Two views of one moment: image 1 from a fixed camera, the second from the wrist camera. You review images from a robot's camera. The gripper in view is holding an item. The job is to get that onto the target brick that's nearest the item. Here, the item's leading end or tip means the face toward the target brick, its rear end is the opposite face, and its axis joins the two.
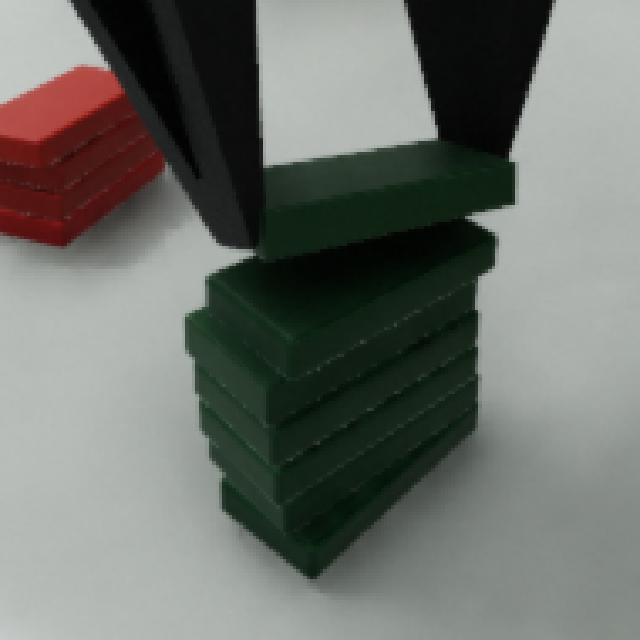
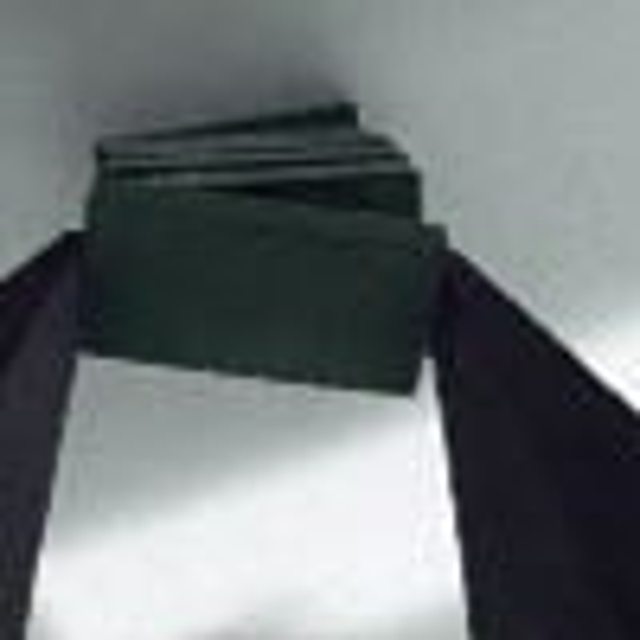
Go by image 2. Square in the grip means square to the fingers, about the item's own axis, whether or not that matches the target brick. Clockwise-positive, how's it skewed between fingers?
+6.2°
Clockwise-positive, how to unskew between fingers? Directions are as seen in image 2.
-6.2°
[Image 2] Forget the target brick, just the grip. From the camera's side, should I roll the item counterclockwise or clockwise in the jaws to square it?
counterclockwise
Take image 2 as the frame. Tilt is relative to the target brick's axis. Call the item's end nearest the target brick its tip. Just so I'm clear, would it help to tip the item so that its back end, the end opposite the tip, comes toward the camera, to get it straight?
Yes
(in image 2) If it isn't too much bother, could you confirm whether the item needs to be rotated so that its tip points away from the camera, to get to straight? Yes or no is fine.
Yes
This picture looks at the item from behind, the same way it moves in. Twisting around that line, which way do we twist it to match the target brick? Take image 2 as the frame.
Counterclockwise.
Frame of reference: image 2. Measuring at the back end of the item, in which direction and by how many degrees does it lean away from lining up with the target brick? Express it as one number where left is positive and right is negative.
+8.6°
